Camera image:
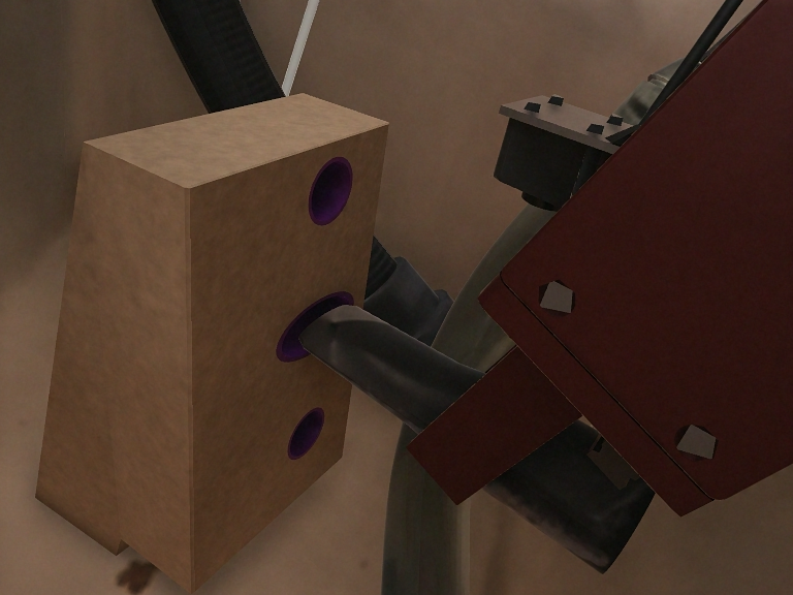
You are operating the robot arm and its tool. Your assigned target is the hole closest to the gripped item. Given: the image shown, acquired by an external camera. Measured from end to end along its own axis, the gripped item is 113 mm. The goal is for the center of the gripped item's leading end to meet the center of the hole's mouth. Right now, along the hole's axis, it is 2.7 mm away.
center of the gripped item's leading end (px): (324, 321)
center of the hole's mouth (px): (317, 325)
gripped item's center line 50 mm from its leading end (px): (447, 401)
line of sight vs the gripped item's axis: 66.4 degrees
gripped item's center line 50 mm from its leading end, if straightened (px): (451, 386)
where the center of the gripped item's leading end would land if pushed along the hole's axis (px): (318, 318)
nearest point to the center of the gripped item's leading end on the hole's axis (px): (323, 328)
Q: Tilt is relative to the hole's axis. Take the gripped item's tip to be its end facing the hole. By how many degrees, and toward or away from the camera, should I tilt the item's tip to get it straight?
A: 4.6 degrees, away from the camera.
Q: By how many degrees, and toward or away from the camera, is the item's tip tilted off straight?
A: 4.6 degrees, toward the camera.
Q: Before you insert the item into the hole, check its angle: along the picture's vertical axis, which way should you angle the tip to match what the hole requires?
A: Down
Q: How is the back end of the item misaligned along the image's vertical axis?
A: Tilted down
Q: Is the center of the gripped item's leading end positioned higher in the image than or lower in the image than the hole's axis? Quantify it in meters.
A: higher, 0.002 m
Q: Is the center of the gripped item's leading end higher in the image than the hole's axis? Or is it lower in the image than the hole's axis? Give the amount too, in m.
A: higher, 0.002 m
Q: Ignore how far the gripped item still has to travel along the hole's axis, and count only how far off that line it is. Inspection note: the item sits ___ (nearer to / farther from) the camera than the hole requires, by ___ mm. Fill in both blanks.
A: Nearer to, 2 mm
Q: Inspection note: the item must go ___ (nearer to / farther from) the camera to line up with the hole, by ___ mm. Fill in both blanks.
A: Farther from, 2 mm
